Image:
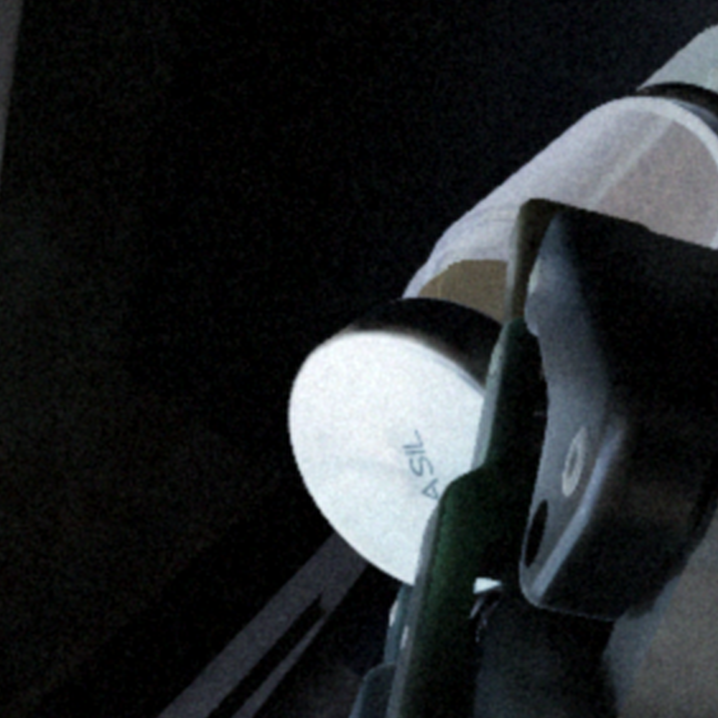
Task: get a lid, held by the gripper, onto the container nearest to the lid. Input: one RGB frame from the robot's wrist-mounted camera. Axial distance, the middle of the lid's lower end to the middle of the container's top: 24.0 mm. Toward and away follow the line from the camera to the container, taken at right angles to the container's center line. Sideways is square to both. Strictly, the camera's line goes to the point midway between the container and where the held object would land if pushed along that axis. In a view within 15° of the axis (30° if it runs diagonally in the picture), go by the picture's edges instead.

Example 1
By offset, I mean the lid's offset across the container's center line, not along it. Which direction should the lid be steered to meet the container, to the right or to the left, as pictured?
It should be steered to the left.
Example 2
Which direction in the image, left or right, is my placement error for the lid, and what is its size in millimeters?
Right, 3.1 mm
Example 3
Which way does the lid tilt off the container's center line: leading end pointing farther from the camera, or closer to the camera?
Closer
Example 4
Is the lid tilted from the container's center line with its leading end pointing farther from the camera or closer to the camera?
Closer
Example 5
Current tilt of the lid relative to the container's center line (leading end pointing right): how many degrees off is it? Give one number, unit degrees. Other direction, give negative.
5
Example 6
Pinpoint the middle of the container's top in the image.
(499, 352)
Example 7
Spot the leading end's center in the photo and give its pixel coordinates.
(457, 428)
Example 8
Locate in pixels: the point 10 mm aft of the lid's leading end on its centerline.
(420, 461)
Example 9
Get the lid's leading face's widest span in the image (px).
291 px
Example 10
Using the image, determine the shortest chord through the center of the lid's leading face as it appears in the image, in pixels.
209 px
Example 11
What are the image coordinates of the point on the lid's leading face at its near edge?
(532, 343)
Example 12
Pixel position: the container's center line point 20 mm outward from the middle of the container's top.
(447, 409)
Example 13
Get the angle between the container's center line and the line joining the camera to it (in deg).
36°
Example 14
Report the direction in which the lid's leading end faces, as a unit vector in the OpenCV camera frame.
[0.52, -0.26, 0.82]
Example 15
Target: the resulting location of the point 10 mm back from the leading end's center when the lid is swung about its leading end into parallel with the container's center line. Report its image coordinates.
(427, 462)
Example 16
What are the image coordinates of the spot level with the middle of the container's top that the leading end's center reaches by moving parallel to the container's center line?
(518, 357)
